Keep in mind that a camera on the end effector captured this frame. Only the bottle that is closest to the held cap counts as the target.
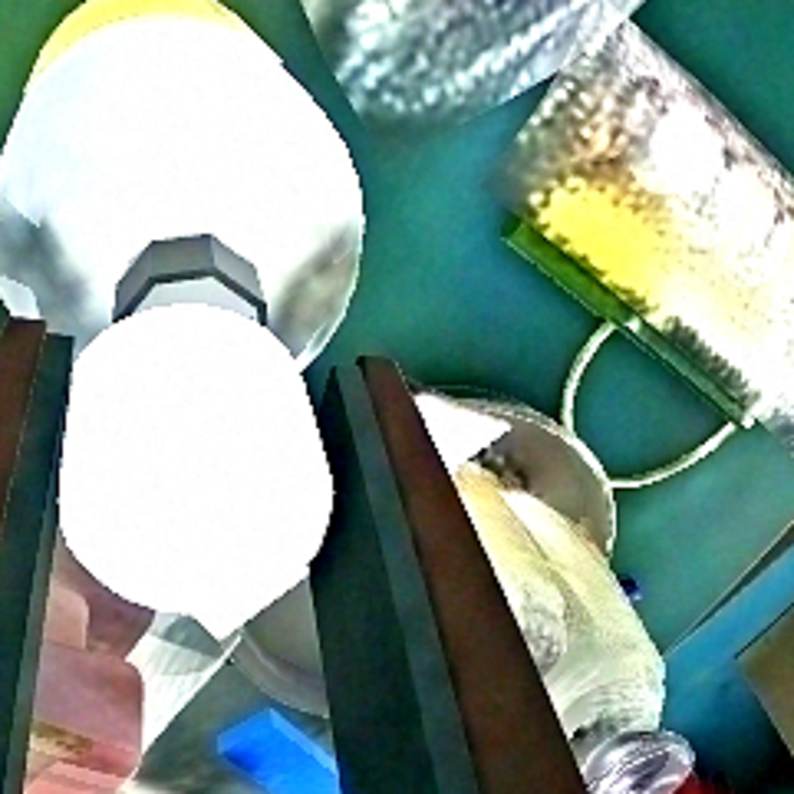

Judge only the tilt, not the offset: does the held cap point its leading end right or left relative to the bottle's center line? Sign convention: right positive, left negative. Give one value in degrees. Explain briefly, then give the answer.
Leading end at (185, 411)
10 mm back along its center line: (187, 466)
If it were straight, that would be at (188, 459)
The difference has a component of 1.2 px left
At about 9.45 px/mm, that's 1.2 / 9.45 = 0.1 mm
Its tail end leans asin(0.1 / 10) = 1° that way, so its leading end points right
Answer: 1

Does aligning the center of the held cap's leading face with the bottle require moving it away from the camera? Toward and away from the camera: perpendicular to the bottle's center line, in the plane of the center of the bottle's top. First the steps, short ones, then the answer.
Leading end at (185, 411), bottle at (192, 343)
Gap along the axis ≈ 24.8 mm
Pushed straight on, it lands at (180, 322)
Its miss has a component of 21.6 px towards the camera
Scale that way ≈ 6.41 px/mm
Offset = 21.6 / 6.41 = 3.4 mm
Answer: Yes

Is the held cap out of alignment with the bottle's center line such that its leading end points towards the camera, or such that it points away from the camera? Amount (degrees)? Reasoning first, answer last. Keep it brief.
Leading end at (185, 411)
10 mm back along its center line: (187, 466)
If it were straight, that would be at (188, 459)
The difference has a component of 7.3 px away from the camera
At about 7.86 px/mm, that's 7.3 / 7.86 = 0.9 mm
Its tail end leans asin(0.9 / 10) = 5° that way, so its leading end points towards the camera
Answer: Towards, 5°

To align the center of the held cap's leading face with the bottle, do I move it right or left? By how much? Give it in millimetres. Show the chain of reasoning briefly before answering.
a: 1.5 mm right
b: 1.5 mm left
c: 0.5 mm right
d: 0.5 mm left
Leading end at (185, 411), bottle at (192, 343)
Gap along the axis ≈ 24.8 mm
Pushed straight on, it lands at (180, 322)
Its miss has a component of 10.5 px left
Scale that way ≈ 7.08 px/mm
Offset = 10.5 / 7.08 = 1.5 mm
Answer: a

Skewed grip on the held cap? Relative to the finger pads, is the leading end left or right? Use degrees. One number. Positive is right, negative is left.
-1

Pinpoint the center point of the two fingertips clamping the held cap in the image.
(193, 426)
